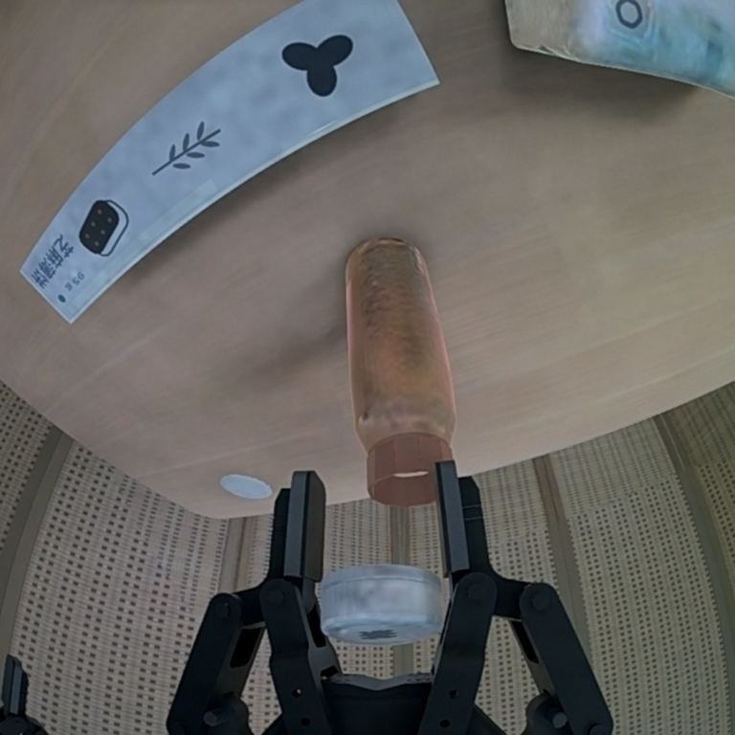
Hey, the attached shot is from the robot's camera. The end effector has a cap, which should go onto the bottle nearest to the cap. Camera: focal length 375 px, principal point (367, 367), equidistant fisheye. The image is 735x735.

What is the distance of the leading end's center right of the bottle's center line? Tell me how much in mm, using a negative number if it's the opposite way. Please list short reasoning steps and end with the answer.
Leading end at (380, 587), bottle at (412, 490)
Gap along the axis ≈ 38.1 mm
Pushed straight on, it lands at (379, 489)
Its miss has a component of 33.0 px left
Scale that way ≈ 2.6 px/mm
Offset = 33.0 / 2.6 = 12.7 mm
Answer: -12.7

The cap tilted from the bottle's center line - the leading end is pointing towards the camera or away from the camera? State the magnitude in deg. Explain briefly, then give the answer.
If it were straight, the cap would be seen about 80° from end-on
It's seen about 69° from end-on
Its tail end leans 80 - 69 = 11° towards the camera, so its leading end points away from the camera
Answer: 11° away

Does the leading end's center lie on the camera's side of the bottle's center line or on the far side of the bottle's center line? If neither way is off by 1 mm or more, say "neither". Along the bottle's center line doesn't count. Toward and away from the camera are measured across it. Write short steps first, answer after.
Leading end at (380, 587), bottle at (412, 490)
Gap along the axis ≈ 38.1 mm
Pushed straight on, it lands at (379, 489)
Its miss has a component of 2.7 px towards the camera
Scale that way ≈ 1.06 px/mm
Offset = 2.7 / 1.06 = 2.5 mm
Answer: camera's side
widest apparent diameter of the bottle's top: 90 px
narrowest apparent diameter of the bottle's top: 36 px
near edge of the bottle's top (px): (413, 470)
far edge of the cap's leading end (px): (383, 605)
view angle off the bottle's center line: 66°
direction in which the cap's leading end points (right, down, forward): [0.01, -0.58, 0.81]
